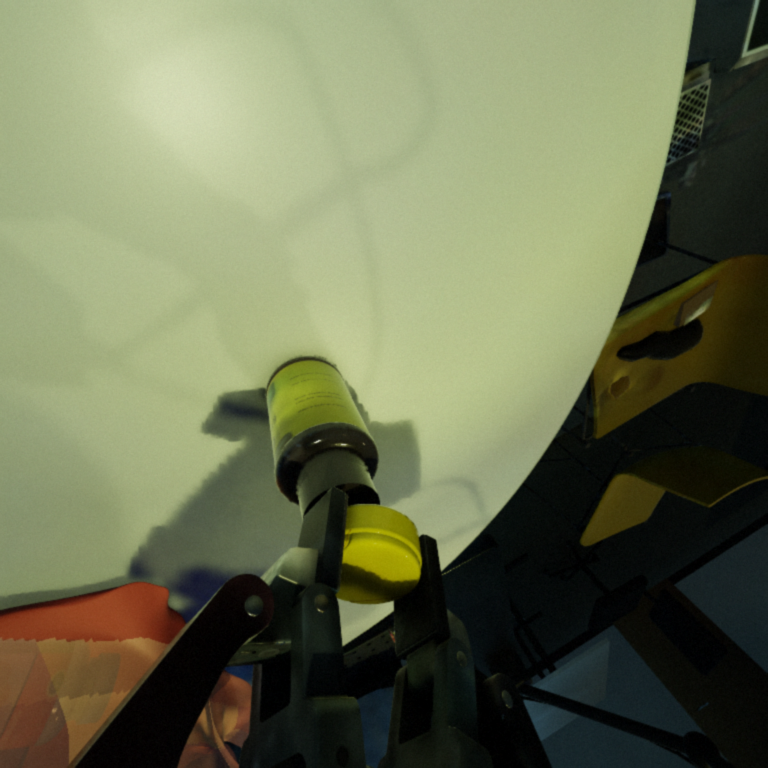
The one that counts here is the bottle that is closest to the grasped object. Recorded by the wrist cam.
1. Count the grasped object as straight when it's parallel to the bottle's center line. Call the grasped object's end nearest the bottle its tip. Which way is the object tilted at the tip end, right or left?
Right
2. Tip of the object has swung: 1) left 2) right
2
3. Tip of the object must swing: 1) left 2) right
1
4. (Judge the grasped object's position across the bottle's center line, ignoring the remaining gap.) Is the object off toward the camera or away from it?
away
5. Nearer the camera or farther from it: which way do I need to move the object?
Nearer the camera.
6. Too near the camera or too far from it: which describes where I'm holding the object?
Too far from it.
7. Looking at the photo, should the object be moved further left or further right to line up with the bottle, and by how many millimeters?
Further left, 7 mm
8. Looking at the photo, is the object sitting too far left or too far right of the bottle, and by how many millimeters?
Too far right, 7 mm
